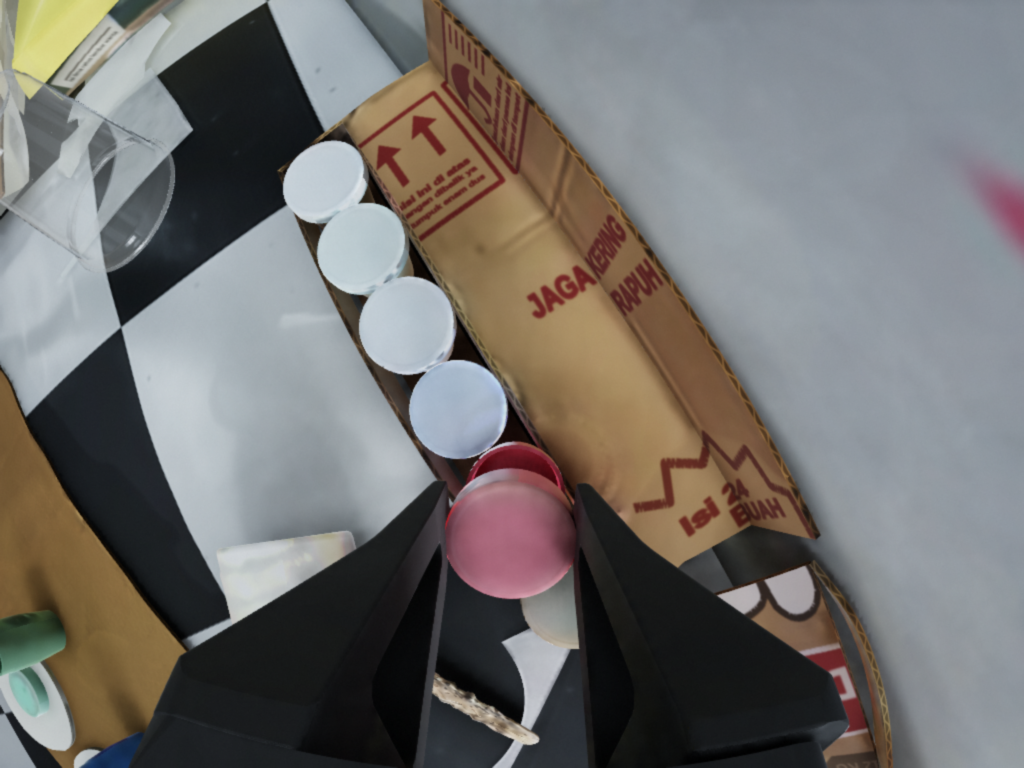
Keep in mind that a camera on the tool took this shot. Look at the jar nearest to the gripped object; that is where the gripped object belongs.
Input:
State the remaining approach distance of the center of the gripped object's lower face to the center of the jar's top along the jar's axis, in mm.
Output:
Unclear from nearly end-on: about 0 to 12 mm. A side view would help.
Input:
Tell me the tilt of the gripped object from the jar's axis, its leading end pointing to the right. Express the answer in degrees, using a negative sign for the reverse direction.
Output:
1
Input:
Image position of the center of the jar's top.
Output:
(514, 495)
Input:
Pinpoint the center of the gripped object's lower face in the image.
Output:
(511, 527)
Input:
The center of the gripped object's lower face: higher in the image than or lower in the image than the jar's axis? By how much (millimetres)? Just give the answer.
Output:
7 mm lower
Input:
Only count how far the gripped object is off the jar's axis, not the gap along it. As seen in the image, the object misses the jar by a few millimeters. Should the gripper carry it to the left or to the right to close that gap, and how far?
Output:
To the right, 1 mm
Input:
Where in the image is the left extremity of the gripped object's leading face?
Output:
(448, 526)
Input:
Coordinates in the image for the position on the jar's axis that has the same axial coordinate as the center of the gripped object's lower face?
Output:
(514, 497)
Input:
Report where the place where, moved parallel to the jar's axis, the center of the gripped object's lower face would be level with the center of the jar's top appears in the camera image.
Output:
(511, 524)
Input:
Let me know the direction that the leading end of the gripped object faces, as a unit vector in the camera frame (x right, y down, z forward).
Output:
[0.02, -0.15, 0.99]
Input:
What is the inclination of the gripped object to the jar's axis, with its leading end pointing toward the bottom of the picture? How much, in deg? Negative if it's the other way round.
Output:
-14
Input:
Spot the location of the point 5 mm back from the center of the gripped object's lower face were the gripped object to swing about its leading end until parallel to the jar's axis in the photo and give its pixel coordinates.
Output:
(511, 531)
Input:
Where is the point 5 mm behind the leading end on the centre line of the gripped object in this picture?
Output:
(511, 536)
